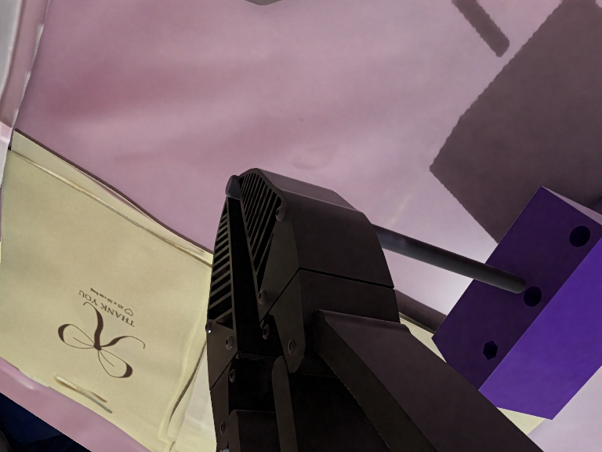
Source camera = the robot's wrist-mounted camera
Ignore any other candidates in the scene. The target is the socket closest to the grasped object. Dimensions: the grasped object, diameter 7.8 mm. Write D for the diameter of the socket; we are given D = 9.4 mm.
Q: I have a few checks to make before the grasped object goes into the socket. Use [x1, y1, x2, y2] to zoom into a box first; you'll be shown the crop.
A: [470, 240, 570, 340]
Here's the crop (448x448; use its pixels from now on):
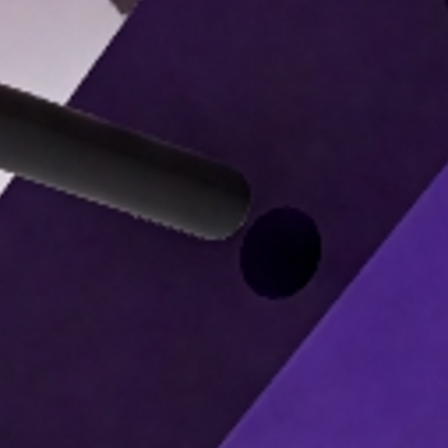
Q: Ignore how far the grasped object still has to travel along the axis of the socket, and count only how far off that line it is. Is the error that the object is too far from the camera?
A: Yes
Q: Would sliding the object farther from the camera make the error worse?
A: Yes
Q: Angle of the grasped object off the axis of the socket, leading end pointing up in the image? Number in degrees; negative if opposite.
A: 1
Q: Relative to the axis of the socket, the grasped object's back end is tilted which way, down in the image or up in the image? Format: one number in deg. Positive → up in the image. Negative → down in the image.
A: -1
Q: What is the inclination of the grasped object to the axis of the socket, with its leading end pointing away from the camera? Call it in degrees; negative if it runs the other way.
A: 0
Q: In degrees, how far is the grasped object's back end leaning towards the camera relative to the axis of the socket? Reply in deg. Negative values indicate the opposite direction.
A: 0
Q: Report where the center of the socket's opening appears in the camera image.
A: (279, 252)
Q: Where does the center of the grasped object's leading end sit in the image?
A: (223, 203)
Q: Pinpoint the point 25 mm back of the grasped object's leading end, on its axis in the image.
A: (38, 139)
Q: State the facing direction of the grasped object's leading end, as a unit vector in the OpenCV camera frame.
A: [0.88, 0.29, 0.37]
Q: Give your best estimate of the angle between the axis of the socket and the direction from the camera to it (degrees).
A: 42°
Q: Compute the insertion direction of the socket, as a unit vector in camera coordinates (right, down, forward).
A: [0.88, 0.30, 0.36]
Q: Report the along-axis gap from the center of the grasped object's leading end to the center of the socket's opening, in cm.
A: 0.58 cm
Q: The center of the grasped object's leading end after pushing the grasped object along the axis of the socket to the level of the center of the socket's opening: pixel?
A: (264, 218)
